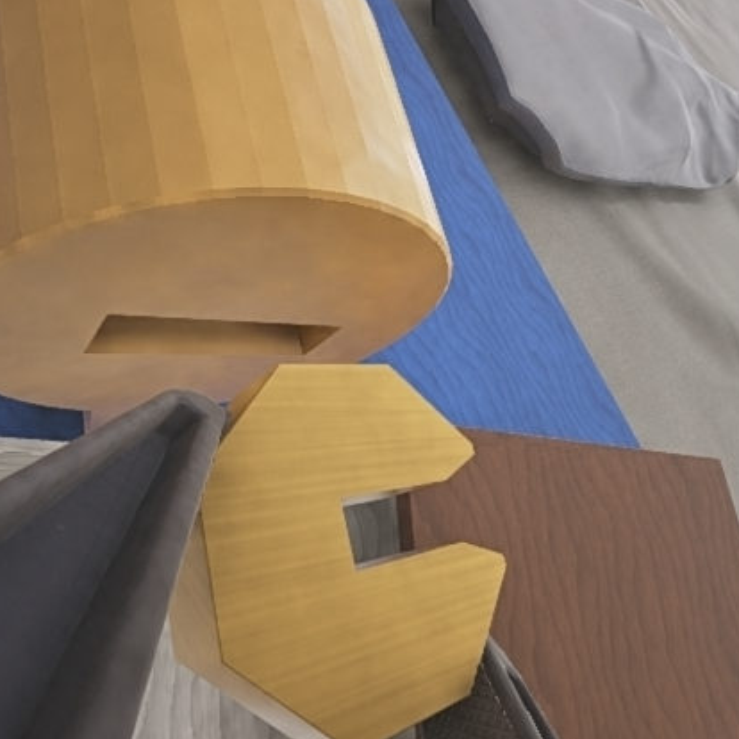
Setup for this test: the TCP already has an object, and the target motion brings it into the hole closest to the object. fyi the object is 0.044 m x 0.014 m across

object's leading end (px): [311, 380]
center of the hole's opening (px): [224, 338]
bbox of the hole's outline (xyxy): [83, 314, 344, 355]
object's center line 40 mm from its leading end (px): [375, 681]
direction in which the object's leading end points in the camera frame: [-0.22, -0.94, 0.26]
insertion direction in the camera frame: [-0.24, -0.94, 0.26]
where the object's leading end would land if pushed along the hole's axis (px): [286, 273]
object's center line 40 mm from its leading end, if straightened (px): [381, 679]
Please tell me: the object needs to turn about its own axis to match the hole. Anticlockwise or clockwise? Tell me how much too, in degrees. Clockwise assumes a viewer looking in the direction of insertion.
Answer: clockwise, 1.5°
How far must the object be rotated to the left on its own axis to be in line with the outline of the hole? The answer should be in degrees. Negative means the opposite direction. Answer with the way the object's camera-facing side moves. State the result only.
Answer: -1.5
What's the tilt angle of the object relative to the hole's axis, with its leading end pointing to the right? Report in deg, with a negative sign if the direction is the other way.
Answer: +1.2
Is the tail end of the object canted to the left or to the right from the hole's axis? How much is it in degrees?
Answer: left, 1.2°
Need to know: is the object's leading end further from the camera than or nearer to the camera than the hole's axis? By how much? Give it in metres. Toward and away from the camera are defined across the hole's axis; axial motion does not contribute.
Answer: nearer, 0.0211 m
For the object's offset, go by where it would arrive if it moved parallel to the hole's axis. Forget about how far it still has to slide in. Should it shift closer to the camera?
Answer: No
